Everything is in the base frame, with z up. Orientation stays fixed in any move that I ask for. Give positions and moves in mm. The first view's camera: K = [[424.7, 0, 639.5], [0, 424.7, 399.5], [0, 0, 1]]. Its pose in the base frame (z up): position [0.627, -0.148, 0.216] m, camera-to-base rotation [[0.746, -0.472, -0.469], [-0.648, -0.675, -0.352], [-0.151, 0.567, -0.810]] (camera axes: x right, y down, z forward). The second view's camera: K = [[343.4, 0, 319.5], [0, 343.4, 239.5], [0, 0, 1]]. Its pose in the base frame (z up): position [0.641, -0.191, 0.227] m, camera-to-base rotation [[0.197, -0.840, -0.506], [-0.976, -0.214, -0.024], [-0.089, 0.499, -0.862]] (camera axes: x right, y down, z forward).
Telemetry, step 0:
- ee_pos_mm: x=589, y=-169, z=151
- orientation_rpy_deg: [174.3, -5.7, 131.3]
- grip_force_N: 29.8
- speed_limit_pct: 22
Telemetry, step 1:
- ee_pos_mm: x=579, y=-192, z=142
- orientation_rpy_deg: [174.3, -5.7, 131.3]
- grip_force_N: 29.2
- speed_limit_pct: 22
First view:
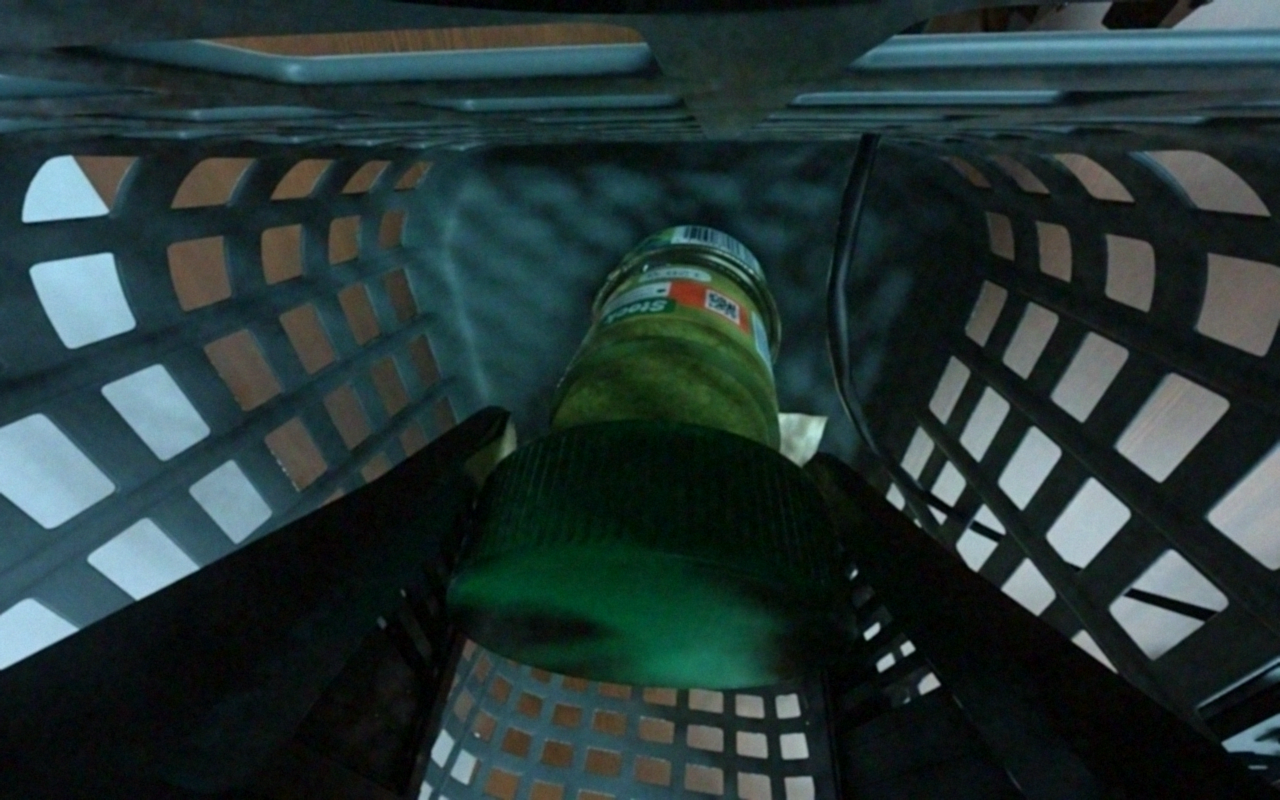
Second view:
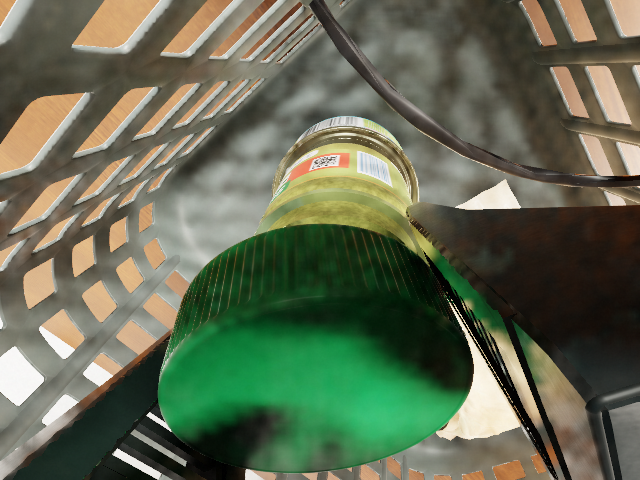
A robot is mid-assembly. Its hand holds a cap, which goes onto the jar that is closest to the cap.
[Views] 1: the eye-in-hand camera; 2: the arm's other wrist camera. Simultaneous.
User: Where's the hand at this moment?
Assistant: x=579, y=-192, z=142
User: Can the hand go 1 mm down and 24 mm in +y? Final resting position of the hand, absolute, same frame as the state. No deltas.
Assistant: x=579, y=-168, z=141
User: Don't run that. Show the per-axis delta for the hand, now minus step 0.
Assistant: x=-10, y=-23, z=-9
